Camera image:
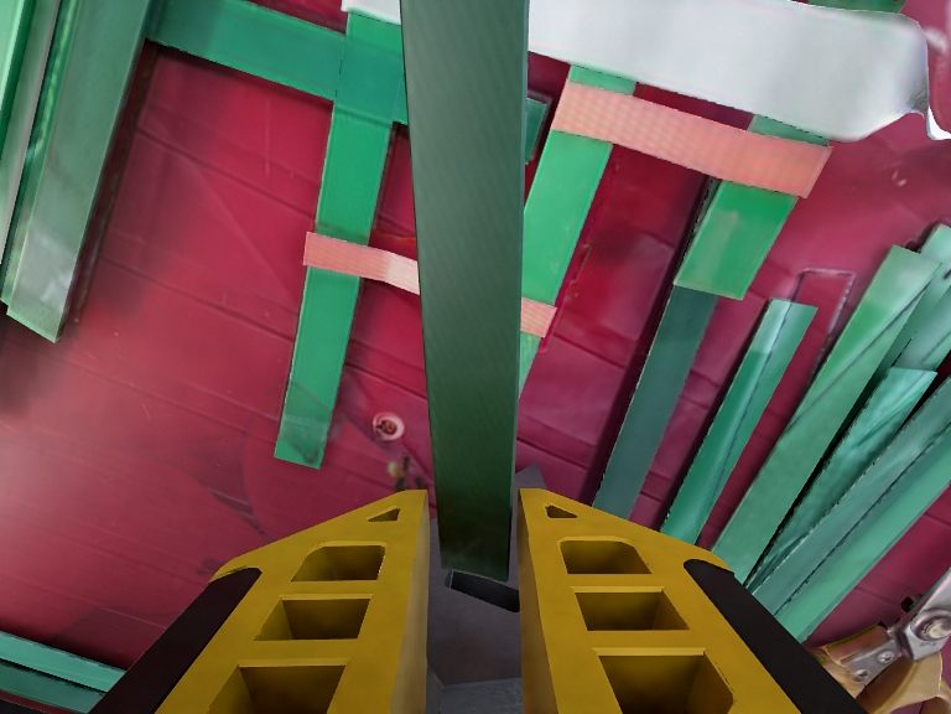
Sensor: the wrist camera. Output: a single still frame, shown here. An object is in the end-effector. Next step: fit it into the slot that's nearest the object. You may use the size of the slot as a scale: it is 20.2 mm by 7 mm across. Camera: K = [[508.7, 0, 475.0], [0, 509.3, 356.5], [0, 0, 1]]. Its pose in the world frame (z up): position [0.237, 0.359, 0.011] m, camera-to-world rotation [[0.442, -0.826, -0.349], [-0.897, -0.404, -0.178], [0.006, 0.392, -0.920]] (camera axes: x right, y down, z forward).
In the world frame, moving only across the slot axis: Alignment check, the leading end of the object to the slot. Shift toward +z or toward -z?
-z
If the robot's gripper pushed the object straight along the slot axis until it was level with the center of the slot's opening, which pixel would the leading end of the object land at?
(459, 654)
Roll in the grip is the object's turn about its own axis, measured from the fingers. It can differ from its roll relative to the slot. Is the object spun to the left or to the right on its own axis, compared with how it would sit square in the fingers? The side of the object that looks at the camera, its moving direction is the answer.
Left
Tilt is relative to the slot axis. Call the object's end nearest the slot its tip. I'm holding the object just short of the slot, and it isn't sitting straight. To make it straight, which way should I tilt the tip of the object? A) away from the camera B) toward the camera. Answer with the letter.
B
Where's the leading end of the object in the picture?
(474, 574)
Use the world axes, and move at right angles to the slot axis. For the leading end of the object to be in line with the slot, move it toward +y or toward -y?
-y
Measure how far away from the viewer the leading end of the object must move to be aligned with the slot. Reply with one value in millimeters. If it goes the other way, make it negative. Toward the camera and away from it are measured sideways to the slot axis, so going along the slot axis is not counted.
18.7
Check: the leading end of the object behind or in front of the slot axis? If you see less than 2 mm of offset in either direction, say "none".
In front
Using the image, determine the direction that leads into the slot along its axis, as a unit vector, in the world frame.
[-0.95, -0.31, 0.00]
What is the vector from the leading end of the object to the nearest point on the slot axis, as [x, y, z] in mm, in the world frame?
[1.8, -5.4, -18.0]
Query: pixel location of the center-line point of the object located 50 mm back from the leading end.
(461, 355)
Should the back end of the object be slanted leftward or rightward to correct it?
It should be slanted rightward.
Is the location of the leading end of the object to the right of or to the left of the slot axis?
Left
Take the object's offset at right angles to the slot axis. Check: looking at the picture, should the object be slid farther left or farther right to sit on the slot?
Farther right
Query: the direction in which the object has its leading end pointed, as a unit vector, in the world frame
[-0.87, -0.47, -0.12]
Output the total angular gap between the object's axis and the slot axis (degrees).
12.1°
